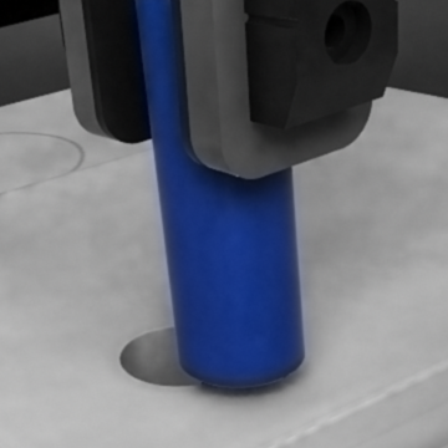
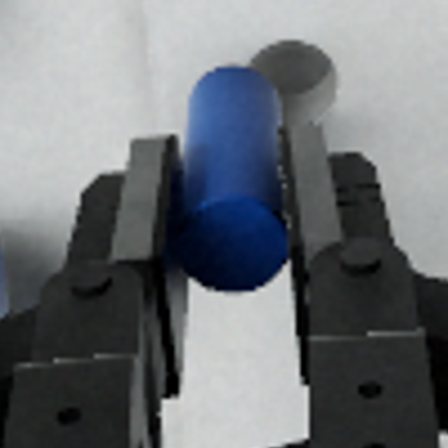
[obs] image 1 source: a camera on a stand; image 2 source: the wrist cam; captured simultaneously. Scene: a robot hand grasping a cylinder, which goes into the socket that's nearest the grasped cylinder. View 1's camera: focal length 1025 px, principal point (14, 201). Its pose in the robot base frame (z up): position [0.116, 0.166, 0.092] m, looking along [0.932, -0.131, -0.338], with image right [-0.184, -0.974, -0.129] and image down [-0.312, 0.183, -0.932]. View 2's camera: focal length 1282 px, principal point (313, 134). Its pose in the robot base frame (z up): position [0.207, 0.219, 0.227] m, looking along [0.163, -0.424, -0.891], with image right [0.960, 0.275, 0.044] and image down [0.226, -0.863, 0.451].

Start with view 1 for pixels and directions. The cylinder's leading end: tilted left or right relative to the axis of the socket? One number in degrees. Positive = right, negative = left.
2

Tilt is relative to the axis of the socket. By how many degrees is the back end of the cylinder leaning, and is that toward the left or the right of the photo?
2°, toward the left.

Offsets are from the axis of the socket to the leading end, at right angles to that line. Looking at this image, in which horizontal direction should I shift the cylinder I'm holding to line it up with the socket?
To the left.

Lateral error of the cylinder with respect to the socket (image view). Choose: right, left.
Right

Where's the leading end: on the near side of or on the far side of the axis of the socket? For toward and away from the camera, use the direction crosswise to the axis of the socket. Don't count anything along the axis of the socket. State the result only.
near side

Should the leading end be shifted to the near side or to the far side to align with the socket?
far side
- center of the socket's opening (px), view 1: (180, 353)
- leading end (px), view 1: (241, 357)
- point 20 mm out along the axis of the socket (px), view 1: (169, 220)
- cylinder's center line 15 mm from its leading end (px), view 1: (231, 252)
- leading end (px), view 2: (234, 106)
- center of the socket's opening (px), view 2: (290, 84)
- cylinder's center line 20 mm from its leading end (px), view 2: (233, 156)
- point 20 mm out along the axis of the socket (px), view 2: (294, 135)
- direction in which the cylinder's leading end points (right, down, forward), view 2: [-0.05, -0.43, 0.90]
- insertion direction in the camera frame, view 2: [-0.04, -0.45, 0.89]
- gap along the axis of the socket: 2.9 mm
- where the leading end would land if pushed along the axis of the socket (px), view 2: (234, 99)
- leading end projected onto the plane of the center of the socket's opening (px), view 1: (242, 376)

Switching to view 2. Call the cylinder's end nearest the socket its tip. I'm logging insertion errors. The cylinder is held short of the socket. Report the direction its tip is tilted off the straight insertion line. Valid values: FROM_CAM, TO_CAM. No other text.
FROM_CAM

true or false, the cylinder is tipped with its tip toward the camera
false

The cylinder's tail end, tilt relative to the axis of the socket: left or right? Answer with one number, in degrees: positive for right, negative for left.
1
